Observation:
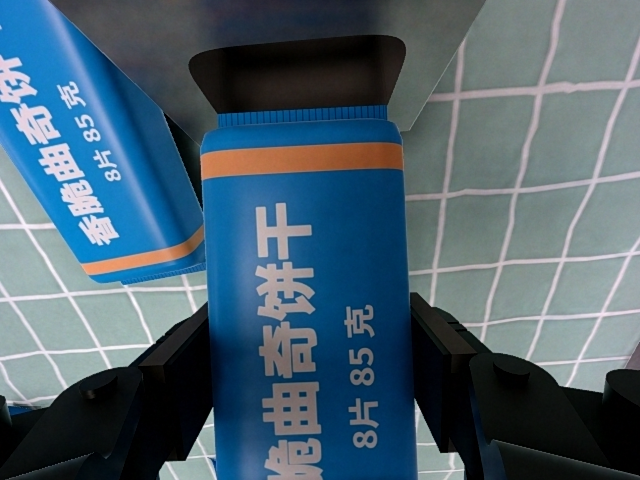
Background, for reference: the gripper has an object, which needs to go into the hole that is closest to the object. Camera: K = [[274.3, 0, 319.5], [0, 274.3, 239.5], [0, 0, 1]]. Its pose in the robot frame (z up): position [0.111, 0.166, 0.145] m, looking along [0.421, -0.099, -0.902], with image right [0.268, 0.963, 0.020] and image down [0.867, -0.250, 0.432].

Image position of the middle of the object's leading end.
(301, 110)
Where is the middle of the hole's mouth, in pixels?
(301, 93)
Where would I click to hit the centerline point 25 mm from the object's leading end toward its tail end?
(305, 193)
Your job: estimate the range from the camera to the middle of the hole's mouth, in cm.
9.0 cm
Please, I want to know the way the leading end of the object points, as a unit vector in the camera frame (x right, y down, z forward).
[-0.05, -1.00, -0.01]
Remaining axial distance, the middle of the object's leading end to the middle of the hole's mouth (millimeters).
3 mm
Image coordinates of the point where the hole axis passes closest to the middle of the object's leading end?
(302, 102)
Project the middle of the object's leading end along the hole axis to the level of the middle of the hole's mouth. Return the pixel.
(301, 101)
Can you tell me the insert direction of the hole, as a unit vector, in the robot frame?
[-0.84, 0.16, -0.52]
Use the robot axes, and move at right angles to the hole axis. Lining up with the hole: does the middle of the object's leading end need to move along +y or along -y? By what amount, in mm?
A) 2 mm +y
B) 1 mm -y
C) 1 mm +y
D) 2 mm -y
C
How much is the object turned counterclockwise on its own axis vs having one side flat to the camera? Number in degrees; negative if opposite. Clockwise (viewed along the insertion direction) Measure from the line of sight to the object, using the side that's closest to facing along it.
3.3
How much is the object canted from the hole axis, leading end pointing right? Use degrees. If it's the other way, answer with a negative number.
1.6
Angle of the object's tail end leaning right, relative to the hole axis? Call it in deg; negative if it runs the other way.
-1.6
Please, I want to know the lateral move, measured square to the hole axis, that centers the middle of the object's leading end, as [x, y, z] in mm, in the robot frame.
[-1.8, 0.8, 3.1]
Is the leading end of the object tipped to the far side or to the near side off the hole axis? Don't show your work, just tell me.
Near side
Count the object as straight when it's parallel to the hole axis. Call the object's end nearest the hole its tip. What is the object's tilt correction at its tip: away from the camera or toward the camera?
The tip needs 6.4° away from the camera.
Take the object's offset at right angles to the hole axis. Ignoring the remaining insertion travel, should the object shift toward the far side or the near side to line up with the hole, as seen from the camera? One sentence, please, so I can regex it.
It should shift toward the near side.
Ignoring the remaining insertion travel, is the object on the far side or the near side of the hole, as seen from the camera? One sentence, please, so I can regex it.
It is on the far side.
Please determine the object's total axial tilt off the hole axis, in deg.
6.6
